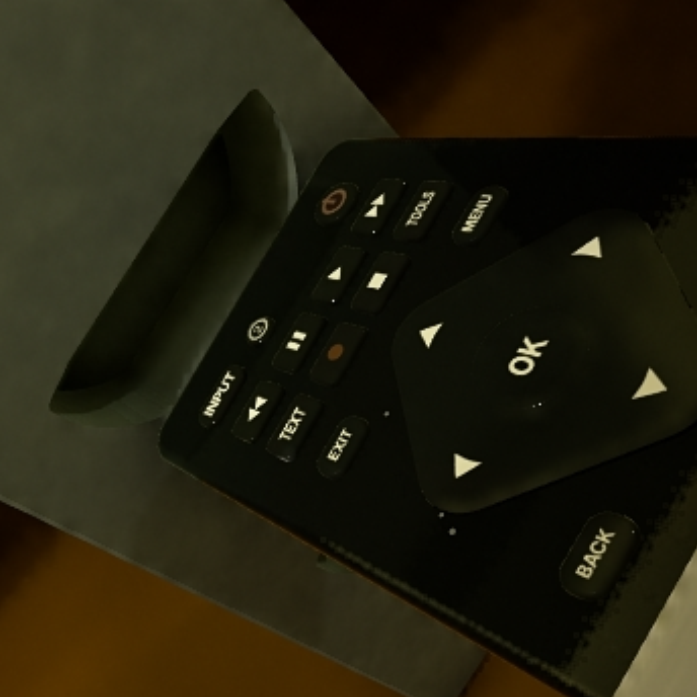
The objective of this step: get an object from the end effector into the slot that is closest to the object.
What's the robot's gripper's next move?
Tilt the object's back end 4 degrees toward the bottom of the picture and 4 degrees to the far side, pivoting on its leading end. Move the object 0.8 mm toward the top of the picture and 13.6 mm to the near side. Then slide it straight in.

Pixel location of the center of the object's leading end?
(279, 323)

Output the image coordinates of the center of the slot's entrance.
(192, 282)

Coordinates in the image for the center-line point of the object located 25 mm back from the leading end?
(397, 355)

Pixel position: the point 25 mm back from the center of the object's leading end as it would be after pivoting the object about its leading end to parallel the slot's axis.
(400, 372)

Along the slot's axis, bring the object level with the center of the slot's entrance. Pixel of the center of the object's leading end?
(252, 312)
